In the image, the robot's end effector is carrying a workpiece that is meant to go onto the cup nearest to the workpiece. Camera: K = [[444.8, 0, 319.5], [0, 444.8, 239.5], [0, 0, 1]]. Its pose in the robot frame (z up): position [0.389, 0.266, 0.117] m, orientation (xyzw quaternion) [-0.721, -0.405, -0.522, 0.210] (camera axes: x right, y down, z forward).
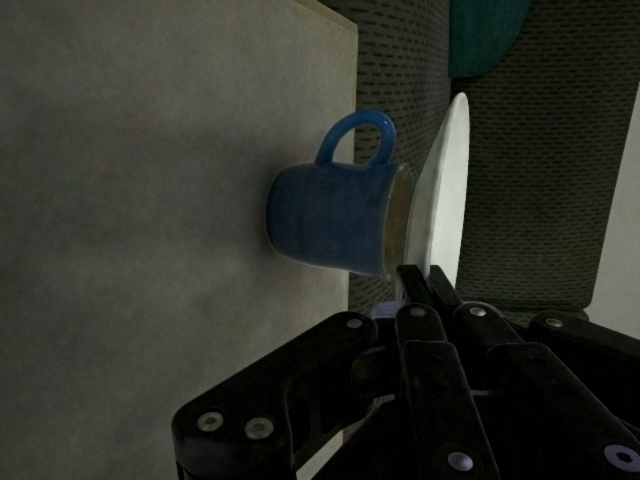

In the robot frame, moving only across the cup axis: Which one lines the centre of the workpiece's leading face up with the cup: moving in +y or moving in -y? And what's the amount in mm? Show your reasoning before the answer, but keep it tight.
Move down in the image ≈ -7.1 mm, along [0.81, -0.59, 0.00]
Move away from the camera ≈ 5.5 mm, along [0.59, 0.81, 0.00]
y: -7.1 × -0.59 + 5.5 × 0.81 = 8.6 mm
Answer: 8.6 mm +y

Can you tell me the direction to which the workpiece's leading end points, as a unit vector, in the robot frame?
[0.00, -0.01, -1.00]

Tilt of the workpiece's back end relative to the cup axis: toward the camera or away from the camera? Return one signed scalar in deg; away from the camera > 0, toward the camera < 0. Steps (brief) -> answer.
If it were straight, the workpiece would be seen about 81° from end-on
It's seen about 81° from end-on
Its back end leans 81 - 81 = 0°
Answer: 0

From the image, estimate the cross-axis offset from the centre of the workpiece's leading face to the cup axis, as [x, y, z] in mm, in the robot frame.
[-2.5, 8.7, 0.0]
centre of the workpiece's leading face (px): x=418, y=238
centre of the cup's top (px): x=400, y=222
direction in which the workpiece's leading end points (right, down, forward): [-0.92, -0.11, 0.37]
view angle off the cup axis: 78 degrees
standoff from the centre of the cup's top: 11.3 mm
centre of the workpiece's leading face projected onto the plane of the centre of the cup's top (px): x=396, y=236
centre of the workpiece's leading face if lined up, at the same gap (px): x=421, y=225
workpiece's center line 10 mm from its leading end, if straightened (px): x=438, y=241
